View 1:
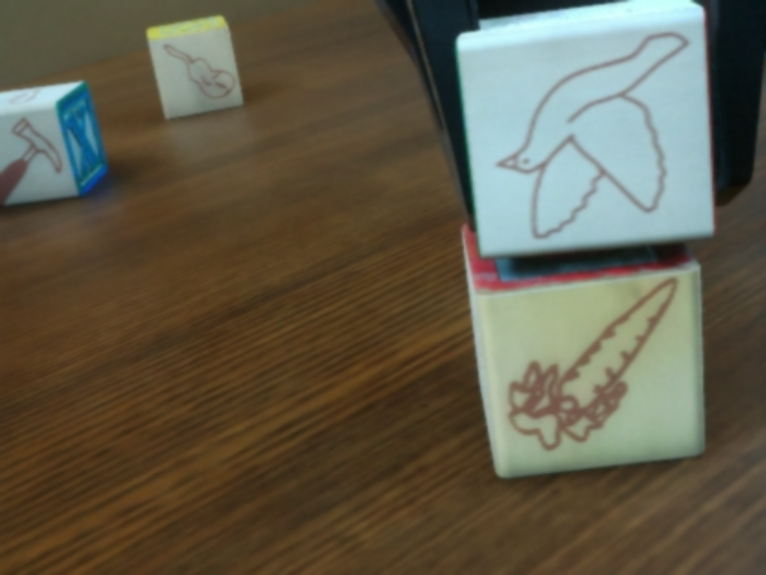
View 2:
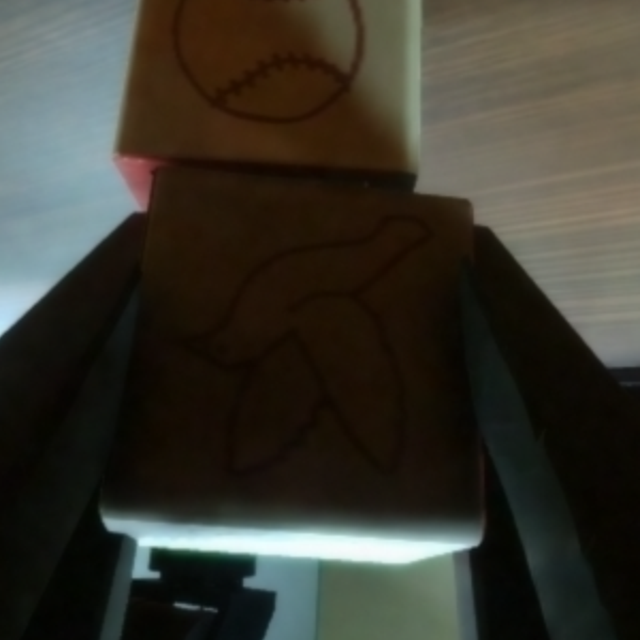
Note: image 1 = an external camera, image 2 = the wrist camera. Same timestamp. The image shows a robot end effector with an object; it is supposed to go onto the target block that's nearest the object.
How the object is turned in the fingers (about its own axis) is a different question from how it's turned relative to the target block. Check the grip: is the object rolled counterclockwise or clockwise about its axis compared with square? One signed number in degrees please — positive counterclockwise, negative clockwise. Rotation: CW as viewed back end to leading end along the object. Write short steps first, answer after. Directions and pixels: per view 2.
Across its leading end, its midline runs from [154, 215] to [436, 244]
Square in the fingers, that would run from [156, 221] to [439, 238]
So it's rolled about 7° clockwise
=> -7
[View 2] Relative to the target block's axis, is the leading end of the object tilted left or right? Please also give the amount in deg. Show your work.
Leading end at [297, 229]
20 mm back along its center line: [283, 430]
If it were straight, that would be at [283, 433]
The difference has a component of 0.2 px left
At about 10.34 px/mm, that's 0.2 / 10.34 = 0.0 mm
Its back end leans asin(0.0 / 20) = 0° that way
=> 0 degrees
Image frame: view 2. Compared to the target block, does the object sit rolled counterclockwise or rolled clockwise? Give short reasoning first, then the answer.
Across its leading end, its midline runs from [154, 215] to [436, 244]
Matched to the target block, that would run from [156, 222] to [439, 237]
So it's rolled about 8° clockwise
=> clockwise
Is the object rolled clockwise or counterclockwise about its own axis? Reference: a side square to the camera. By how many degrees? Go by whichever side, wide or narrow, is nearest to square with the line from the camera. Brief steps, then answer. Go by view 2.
Across its leading end, its midline runs from [154, 215] to [436, 244]
Square to the camera, that would run from [155, 220] to [439, 239]
So it's rolled about 6° clockwise
=> clockwise, 6 degrees
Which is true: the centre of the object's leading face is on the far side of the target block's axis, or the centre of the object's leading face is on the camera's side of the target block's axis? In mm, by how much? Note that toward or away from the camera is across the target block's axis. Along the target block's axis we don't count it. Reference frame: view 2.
camera's side, 0.2 mm
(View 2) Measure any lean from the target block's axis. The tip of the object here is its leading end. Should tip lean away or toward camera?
toward
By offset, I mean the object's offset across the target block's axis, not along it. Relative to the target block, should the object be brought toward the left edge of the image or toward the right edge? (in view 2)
It should be brought toward the left edge.
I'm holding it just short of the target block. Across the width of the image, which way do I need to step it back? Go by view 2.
To the left.
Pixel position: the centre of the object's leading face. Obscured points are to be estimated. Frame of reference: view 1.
[591, 224]
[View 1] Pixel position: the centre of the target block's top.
[570, 242]
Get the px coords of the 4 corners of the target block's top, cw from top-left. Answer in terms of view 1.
[459, 221], [651, 195], [704, 266], [474, 296]
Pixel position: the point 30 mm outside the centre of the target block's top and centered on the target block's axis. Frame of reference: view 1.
[554, 33]
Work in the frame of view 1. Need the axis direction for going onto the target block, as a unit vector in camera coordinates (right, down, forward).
[0.14, 0.91, 0.39]
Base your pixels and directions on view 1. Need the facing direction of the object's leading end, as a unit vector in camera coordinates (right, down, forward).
[0.13, 0.95, 0.29]
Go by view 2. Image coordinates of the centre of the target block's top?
[269, 208]
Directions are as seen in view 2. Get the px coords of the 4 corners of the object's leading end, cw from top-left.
[155, 157], [474, 192], [406, 284], [154, 260]
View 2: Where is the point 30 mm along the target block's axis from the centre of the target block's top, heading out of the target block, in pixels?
[243, 522]
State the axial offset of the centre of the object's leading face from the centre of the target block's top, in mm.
2.1 mm
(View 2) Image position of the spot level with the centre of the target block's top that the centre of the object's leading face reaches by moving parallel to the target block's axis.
[299, 210]
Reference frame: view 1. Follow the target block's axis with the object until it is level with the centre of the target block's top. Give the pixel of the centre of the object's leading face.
[592, 238]
